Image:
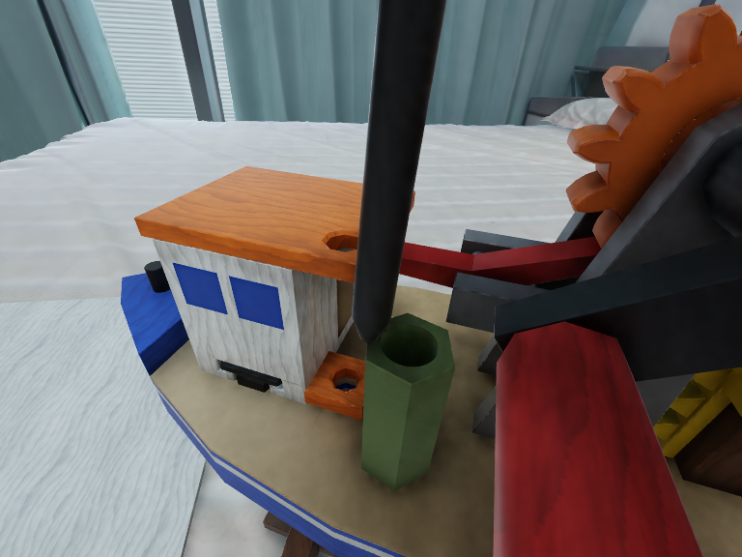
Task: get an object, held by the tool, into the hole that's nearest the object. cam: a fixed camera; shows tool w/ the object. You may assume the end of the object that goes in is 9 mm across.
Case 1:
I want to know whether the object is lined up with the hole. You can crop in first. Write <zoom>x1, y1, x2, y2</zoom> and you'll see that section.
<zoom>210, 160, 470, 420</zoom>
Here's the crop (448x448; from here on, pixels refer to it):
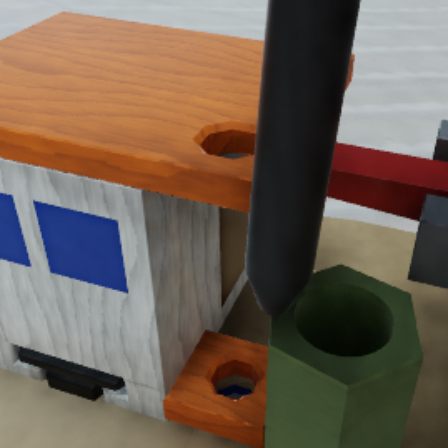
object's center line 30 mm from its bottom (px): (299, 107)
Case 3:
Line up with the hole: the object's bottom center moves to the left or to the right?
right
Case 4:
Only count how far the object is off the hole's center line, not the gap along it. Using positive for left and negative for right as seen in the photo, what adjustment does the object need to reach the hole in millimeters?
-9.8 mm
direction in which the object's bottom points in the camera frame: [-0.10, 0.82, 0.57]
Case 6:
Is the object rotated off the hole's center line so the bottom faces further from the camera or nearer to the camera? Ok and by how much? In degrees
0°
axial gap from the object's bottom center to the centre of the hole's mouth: 1.7 mm
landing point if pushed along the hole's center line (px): (273, 315)
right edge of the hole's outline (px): (394, 323)
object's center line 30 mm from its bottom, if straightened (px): (282, 106)
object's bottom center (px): (274, 306)
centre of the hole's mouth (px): (344, 317)
